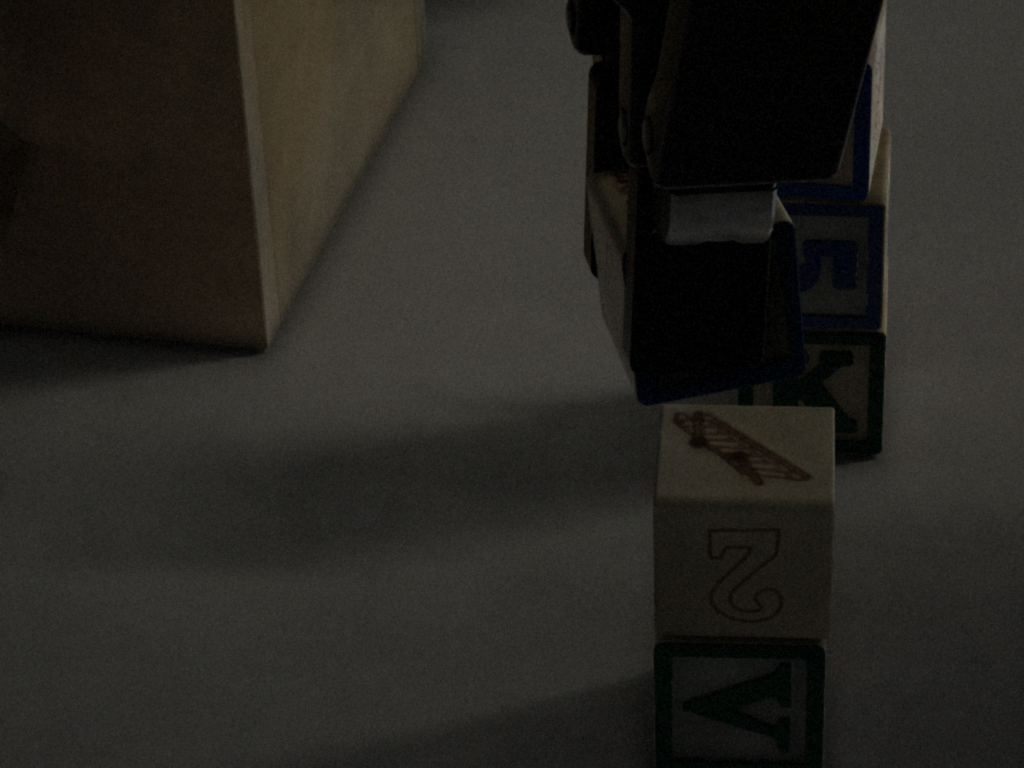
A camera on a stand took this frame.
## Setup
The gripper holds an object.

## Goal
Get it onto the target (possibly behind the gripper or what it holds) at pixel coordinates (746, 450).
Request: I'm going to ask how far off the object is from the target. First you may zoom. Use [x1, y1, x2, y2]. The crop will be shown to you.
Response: [450, 180, 900, 630]
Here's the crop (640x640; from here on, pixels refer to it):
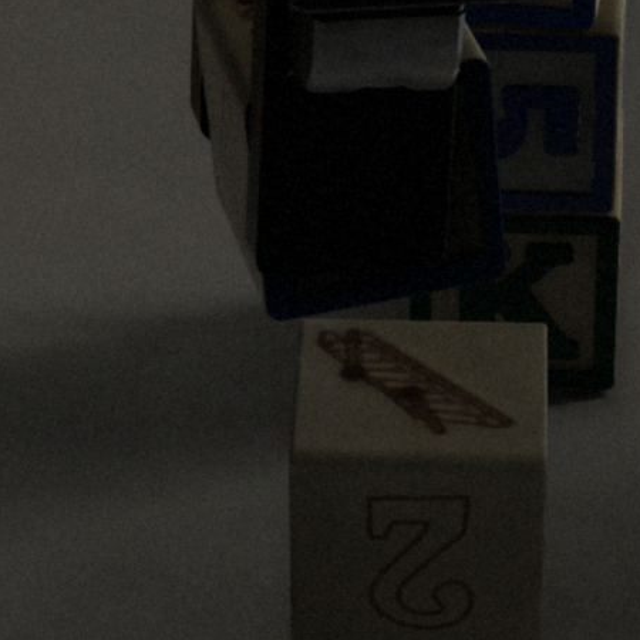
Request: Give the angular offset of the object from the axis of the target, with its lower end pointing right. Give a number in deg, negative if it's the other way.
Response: 5
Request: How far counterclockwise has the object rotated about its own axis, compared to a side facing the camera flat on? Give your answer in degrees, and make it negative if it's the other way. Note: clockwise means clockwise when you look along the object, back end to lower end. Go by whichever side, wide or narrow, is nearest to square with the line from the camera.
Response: 10
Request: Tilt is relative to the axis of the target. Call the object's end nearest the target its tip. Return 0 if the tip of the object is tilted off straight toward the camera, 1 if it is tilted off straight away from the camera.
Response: 0
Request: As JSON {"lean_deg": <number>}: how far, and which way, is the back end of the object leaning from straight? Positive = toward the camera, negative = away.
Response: {"lean_deg": -3}
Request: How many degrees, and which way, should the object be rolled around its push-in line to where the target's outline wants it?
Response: 15° clockwise.
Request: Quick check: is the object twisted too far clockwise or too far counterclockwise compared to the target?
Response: counterclockwise
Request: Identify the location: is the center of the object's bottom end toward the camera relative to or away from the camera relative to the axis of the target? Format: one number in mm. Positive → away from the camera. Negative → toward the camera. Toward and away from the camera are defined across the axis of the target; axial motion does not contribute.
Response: -2
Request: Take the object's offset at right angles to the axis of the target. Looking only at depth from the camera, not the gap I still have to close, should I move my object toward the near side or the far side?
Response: Toward the far side.
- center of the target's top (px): (421, 384)
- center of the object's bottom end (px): (359, 240)
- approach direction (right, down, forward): [0.04, 0.83, 0.55]
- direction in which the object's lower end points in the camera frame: [0.12, 0.86, 0.50]
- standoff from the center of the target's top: 22 mm
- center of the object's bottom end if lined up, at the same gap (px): (422, 232)
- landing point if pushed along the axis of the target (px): (359, 392)
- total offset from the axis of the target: 8 mm
